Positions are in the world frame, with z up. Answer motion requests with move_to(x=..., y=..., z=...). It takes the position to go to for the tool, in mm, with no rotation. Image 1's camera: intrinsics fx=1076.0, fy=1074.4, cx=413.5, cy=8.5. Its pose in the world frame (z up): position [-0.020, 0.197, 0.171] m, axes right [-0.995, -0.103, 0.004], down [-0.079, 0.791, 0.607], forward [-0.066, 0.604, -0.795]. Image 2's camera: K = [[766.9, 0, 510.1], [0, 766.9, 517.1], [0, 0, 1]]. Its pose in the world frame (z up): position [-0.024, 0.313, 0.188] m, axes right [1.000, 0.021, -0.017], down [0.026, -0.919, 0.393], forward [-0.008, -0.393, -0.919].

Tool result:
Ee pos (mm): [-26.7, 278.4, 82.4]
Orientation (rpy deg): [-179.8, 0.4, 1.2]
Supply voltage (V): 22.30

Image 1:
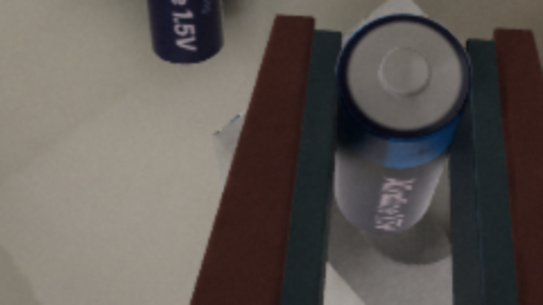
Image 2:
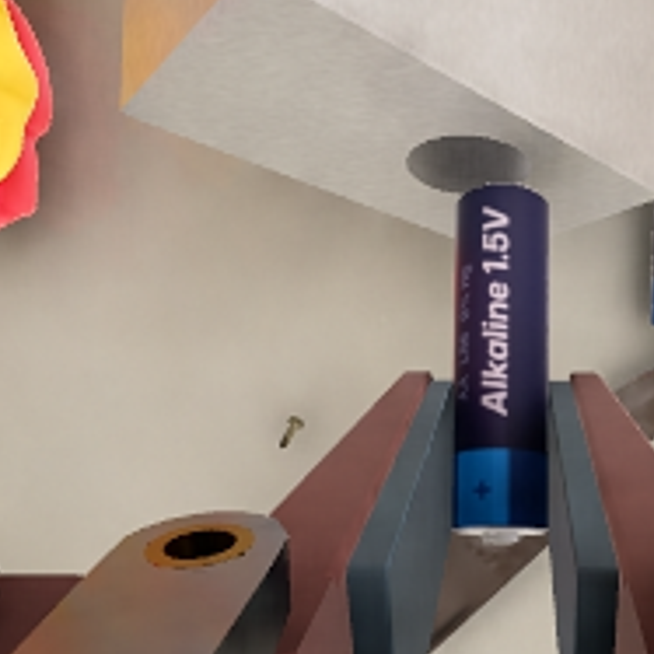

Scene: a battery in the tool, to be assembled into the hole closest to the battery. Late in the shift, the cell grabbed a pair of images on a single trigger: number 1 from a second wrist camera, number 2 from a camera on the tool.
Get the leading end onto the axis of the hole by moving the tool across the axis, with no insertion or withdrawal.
move_to(x=-31.9, y=278.5, z=82.6)
